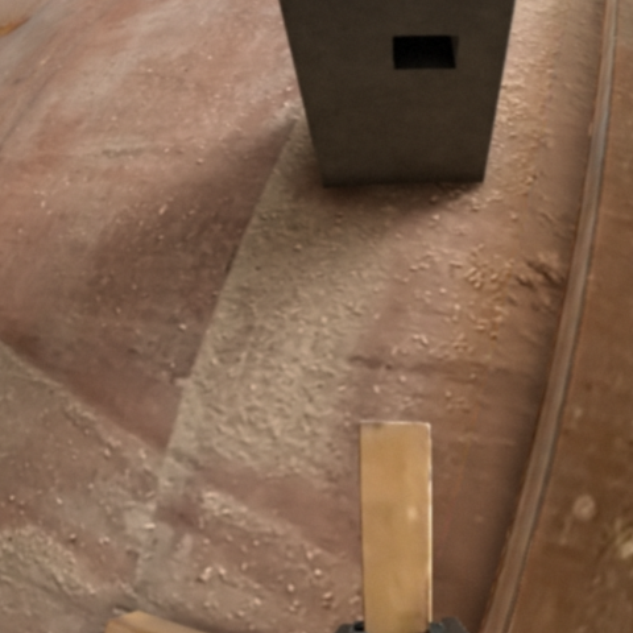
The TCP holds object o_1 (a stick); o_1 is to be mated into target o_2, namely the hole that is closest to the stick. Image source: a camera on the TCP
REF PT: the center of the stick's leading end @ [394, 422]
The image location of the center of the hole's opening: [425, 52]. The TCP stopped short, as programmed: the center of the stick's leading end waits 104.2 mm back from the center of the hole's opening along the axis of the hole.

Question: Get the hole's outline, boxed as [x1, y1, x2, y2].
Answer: [392, 35, 459, 69]
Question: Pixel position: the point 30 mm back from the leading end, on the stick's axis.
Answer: [398, 591]
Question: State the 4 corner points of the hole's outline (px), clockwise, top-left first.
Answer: [392, 36], [459, 35], [456, 68], [393, 69]
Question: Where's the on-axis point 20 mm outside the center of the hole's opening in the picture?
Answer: [430, 97]
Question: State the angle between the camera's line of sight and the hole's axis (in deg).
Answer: 37 degrees
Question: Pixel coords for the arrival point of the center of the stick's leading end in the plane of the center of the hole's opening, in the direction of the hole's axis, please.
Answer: [382, 45]
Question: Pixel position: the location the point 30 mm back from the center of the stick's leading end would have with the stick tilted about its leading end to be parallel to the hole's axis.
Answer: [400, 593]
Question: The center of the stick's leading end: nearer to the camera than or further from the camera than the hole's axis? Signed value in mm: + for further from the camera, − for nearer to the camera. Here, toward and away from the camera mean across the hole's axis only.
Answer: -3.5
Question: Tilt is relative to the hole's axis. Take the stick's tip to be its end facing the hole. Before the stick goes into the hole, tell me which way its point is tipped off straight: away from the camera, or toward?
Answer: Toward
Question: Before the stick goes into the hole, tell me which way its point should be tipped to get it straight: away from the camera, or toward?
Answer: Away
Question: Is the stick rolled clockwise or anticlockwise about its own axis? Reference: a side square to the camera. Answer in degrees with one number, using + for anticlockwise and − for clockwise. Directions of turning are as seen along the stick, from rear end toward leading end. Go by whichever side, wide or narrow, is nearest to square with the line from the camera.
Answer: +1
